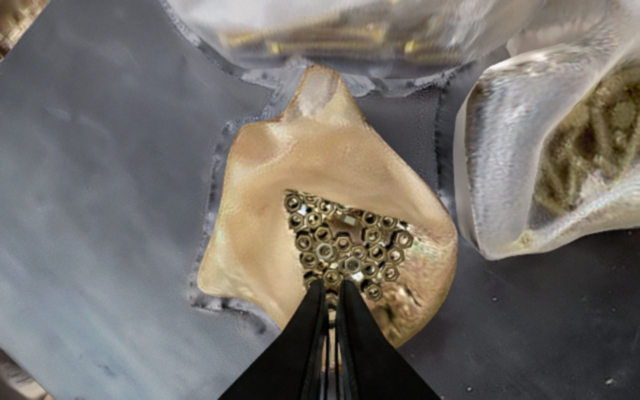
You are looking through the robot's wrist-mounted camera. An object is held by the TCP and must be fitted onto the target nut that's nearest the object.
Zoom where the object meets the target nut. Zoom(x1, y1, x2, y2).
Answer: zoom(280, 250, 380, 350)
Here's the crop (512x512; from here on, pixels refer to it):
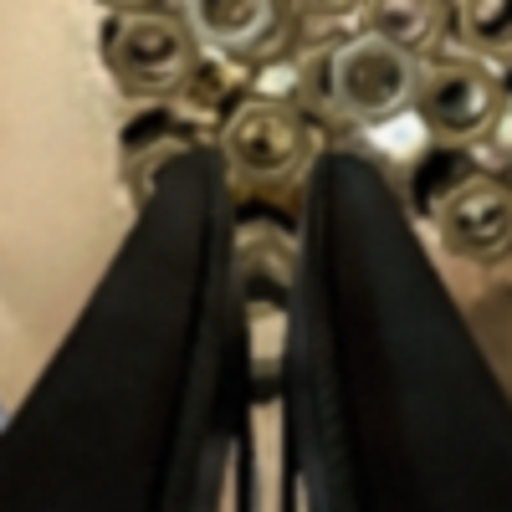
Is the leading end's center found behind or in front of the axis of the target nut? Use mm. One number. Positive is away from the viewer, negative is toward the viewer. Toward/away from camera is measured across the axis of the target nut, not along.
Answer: 2.3
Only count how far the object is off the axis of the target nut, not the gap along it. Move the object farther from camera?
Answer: No
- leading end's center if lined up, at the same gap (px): (262, 288)
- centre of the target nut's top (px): (267, 144)
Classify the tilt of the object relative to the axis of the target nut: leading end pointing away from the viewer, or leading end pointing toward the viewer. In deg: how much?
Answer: Can't tell exactly from this view: probably between 3° toward and 27° away. A closer look or another angle would help.
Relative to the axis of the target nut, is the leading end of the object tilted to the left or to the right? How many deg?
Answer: Can't tell exactly from this view: probably between 4° left and 26° right. A closer look or another angle would help.
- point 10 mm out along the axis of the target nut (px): (266, 178)
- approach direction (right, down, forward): [0.05, -0.01, 1.00]
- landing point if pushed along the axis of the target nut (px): (266, 169)
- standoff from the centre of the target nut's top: 34.7 mm
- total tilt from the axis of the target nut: 3°
